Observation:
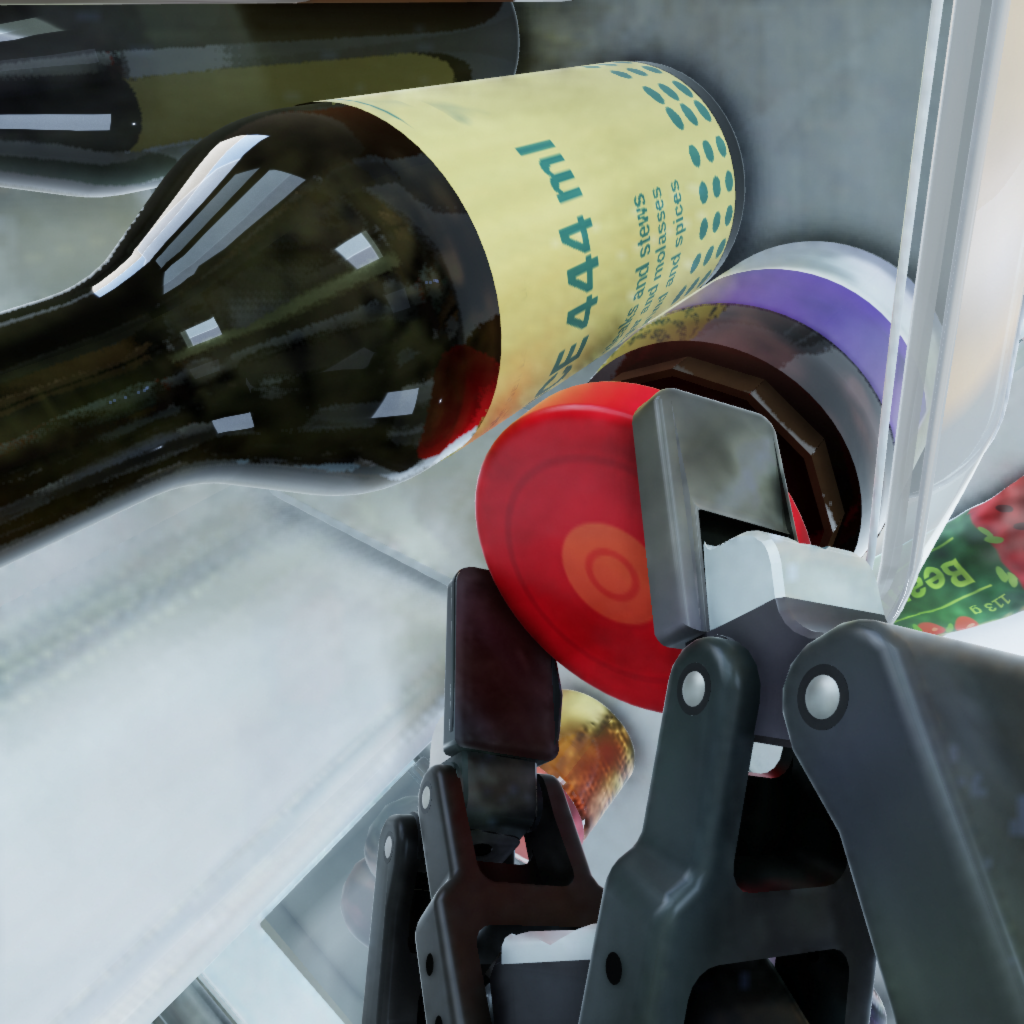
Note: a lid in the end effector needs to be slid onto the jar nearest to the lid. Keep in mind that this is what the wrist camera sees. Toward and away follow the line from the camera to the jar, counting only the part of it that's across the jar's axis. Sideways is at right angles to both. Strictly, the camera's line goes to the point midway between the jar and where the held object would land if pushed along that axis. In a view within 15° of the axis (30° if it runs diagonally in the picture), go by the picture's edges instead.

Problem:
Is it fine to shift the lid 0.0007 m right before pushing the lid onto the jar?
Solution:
Not yet. Swing the lid's back end 4° closer to the camera, pivoting on its leading end. Then make that move, and guide it straight on.
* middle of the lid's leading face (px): (642, 543)
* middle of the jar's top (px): (681, 509)
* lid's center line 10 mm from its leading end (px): (614, 571)
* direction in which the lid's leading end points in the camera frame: [0.59, -0.48, 0.65]
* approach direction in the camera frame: [0.57, -0.44, 0.69]
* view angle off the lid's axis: 45°
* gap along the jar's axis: 0.0154 m
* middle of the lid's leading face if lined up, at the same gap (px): (645, 546)
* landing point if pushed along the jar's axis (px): (678, 507)
